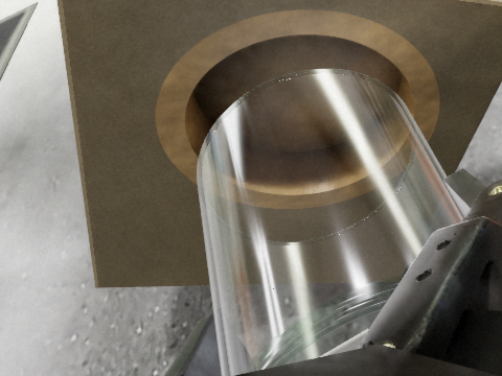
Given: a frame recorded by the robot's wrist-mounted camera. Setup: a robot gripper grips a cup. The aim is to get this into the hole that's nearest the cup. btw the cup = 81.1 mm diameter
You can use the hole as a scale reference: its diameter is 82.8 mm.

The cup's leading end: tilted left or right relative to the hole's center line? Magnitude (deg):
9 degrees left

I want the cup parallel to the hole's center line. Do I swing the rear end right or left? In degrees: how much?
9 degrees left

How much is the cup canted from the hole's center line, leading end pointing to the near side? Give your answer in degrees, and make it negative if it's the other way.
-10

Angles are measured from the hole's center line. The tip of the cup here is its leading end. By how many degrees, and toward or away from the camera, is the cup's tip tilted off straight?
10 degrees, away from the camera.

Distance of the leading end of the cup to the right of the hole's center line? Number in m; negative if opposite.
+0.0016

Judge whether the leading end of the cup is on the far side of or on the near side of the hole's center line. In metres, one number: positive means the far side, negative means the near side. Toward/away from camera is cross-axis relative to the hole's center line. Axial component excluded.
+0.0110

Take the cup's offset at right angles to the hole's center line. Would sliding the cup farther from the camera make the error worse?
Yes
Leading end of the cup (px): (311, 162)
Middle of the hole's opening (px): (304, 125)
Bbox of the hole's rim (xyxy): [184, 35, 414, 195]
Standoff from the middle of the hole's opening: 0.0089 m
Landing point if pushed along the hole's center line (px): (310, 144)
